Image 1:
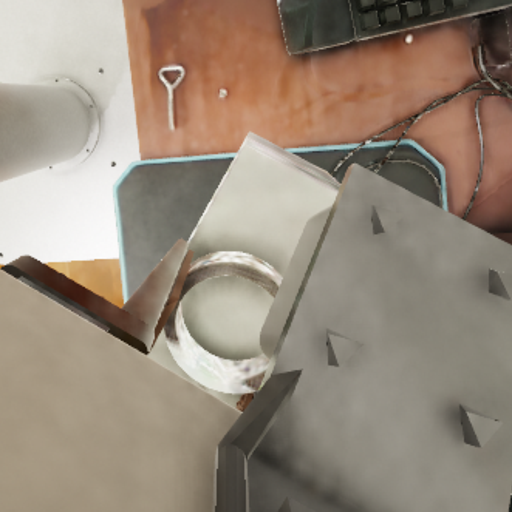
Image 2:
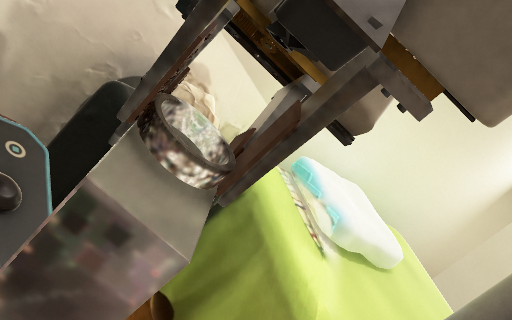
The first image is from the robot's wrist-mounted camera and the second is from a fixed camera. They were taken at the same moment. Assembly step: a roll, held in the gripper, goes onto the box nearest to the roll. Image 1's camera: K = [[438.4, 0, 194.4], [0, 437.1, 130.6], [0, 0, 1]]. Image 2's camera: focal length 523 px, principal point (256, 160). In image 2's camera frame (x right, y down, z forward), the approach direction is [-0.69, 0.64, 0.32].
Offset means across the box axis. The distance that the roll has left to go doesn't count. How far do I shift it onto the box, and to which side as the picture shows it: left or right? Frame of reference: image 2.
2.6 mm to the right

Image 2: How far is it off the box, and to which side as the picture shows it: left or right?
2.6 mm to the left

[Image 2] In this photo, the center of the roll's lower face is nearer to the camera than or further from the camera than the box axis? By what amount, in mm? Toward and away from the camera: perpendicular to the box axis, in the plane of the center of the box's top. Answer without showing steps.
5.8 mm further

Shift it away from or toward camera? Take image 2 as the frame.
Toward

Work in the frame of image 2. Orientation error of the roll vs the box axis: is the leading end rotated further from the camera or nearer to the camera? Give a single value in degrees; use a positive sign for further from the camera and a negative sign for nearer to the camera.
-1

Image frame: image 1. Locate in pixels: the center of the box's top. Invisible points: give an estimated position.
(236, 290)

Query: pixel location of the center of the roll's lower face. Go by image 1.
(232, 311)

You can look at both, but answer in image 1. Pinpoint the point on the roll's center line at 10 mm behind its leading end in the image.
(230, 327)

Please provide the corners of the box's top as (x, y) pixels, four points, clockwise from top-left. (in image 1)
(243, 140), (366, 207), (229, 431), (120, 363)

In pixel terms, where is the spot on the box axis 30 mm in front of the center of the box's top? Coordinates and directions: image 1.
(229, 335)

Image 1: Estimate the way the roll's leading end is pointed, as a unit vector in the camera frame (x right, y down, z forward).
[0.15, -0.10, 0.98]

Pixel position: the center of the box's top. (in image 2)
(173, 164)

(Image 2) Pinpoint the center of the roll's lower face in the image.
(178, 150)

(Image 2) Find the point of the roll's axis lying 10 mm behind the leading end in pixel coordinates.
(193, 134)

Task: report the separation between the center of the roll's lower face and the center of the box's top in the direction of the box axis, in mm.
3.6

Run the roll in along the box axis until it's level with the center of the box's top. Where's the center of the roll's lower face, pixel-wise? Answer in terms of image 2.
(173, 155)

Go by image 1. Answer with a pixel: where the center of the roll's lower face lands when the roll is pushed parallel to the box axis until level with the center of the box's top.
(232, 307)
